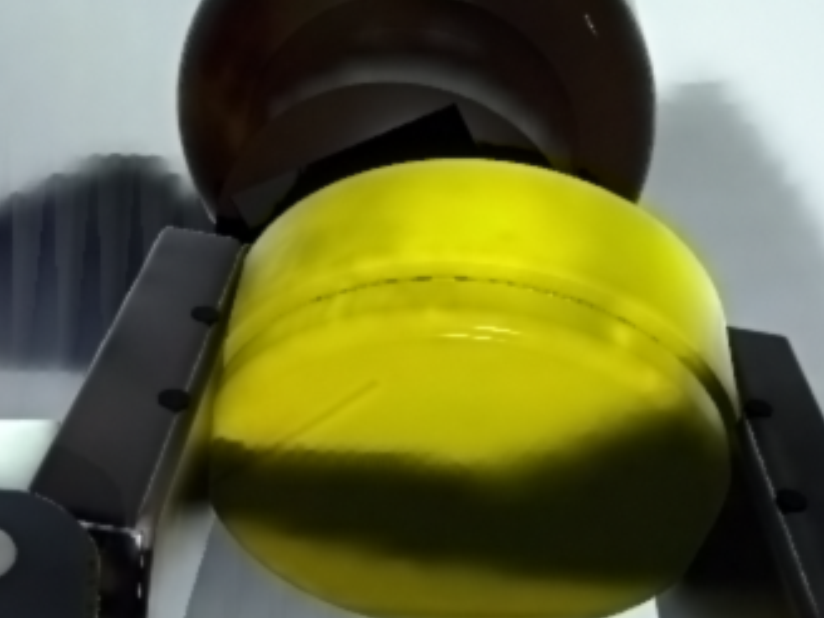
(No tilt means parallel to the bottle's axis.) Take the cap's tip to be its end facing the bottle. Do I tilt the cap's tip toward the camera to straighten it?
No.
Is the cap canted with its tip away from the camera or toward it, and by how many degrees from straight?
Tip toward the camera, 14°
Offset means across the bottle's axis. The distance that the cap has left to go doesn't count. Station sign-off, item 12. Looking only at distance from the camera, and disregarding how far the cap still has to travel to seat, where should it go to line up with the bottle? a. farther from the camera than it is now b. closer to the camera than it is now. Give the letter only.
b
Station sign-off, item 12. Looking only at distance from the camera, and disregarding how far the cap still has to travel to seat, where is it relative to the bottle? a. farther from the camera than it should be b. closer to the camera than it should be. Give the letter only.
a
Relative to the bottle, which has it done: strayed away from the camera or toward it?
away
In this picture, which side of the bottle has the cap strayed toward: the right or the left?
It has strayed toward the right.
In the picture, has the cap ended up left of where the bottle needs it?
No
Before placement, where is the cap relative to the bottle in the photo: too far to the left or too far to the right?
It's too far to the right.
